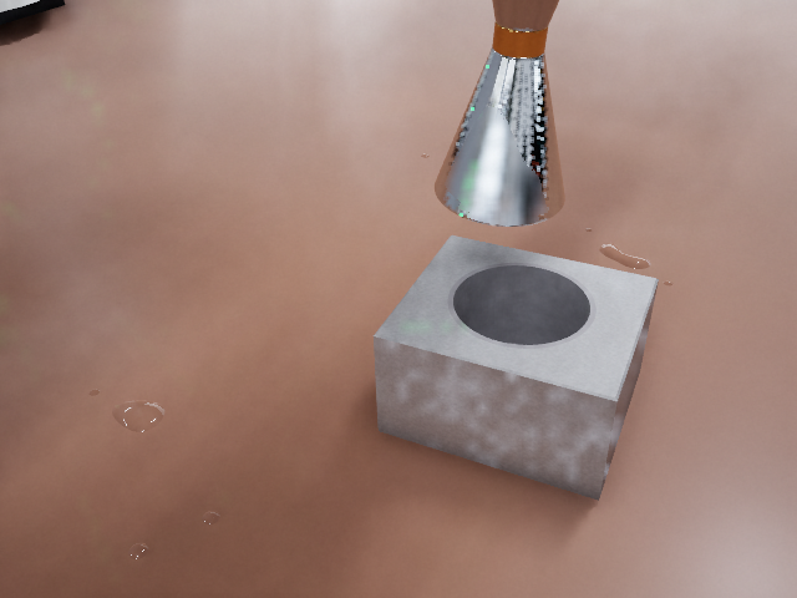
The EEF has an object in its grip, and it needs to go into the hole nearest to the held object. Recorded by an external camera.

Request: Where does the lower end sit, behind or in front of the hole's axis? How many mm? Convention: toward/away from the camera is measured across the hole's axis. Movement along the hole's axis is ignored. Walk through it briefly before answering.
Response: Lower end at [499, 191], hole at [521, 302]
Gap along the axis ≈ 28.1 mm
Pushed straight in, it lands at [495, 261]
Its miss has a component of 39.4 px away from the viewer
Scale that way ≈ 1.61 px/mm
Offset = 39.4 / 1.61 = 24.5 mm
=> behind, 24.5 mm
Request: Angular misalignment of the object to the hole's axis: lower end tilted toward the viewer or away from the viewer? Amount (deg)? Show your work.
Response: If it were straight, the object would be seen about 62° from end-on
It's seen about 60° from end-on
Its upper end leans 62 - 60 = 2° toward the viewer, so its lower end points away from the viewer
=> away, 2°
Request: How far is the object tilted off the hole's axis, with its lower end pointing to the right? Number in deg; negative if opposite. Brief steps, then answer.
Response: Lower end at [499, 191]
50 mm back along its center line: [518, 47]
If it were straight, that would be at [507, 45]
The difference has a component of 11.0 px to the right
At about 3.33 px/mm, that's 11.0 / 3.33 = 3.3 mm
Its upper end leans asin(3.3 / 50) = 4° that way, so its lower end points to the left
=> -4
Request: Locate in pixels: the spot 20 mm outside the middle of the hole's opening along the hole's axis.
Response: [525, 251]
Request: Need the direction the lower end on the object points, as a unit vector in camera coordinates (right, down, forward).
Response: [-0.04, 0.79, 0.62]
